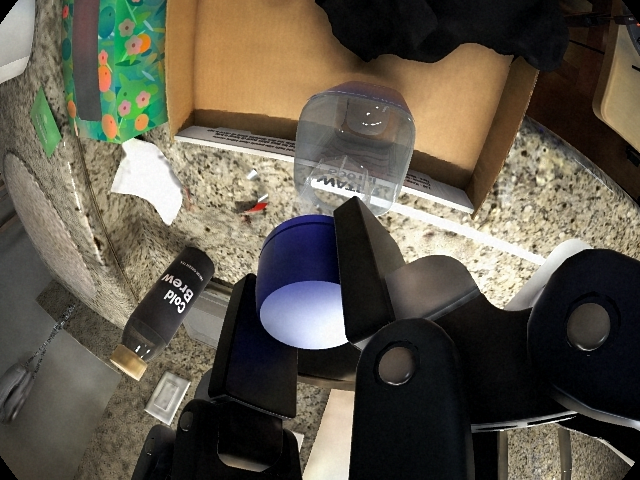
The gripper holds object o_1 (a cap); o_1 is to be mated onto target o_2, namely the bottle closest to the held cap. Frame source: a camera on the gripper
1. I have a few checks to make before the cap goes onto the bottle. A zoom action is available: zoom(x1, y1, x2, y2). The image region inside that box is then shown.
zoom(170, 110, 430, 370)
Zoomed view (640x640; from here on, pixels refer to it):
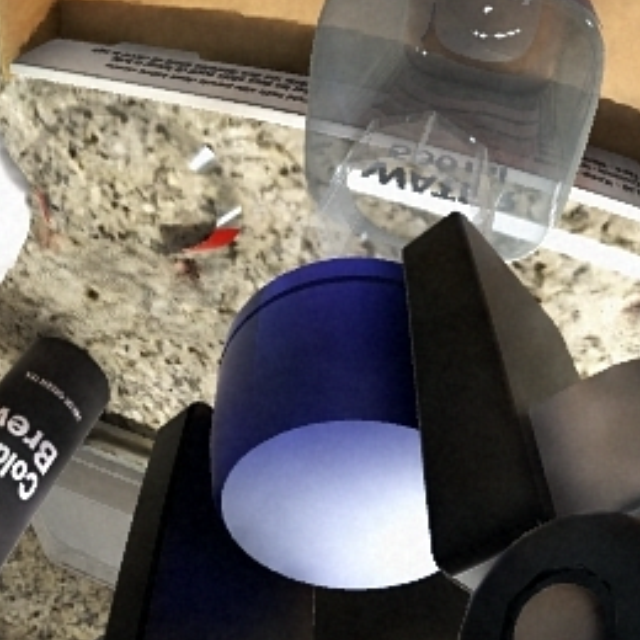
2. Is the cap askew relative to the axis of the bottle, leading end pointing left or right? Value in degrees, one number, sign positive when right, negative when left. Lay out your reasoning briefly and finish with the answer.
Leading end at (356, 372)
20 mm back along its center line: (354, 506)
If it were straight, that would be at (306, 509)
The difference has a component of 43.2 px right
At about 10.52 px/mm, that's 43.2 / 10.52 = 4.1 mm
Its tail end leans asin(4.1 / 20) = 12° that way, so its leading end points left
Answer: -12
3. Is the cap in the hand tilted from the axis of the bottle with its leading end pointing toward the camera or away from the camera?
away
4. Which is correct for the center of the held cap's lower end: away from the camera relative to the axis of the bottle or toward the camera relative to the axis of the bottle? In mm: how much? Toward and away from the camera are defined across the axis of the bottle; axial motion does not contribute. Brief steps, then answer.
Leading end at (356, 372), bottle at (399, 235)
Gap along the axis ≈ 25.1 mm
Pushed straight on, it lands at (397, 257)
Its miss has a component of 20.5 px away from the camera
Scale that way ≈ 5.75 px/mm
Offset = 20.5 / 5.75 = 3.6 mm
Answer: away, 3.6 mm
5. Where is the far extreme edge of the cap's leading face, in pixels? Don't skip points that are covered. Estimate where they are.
(326, 461)
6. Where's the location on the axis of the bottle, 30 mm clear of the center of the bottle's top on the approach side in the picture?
(346, 378)
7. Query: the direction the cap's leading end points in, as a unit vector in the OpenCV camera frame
[-0.01, -0.57, 0.82]
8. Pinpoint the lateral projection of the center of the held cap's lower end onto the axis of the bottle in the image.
(357, 348)
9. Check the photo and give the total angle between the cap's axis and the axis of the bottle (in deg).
14°
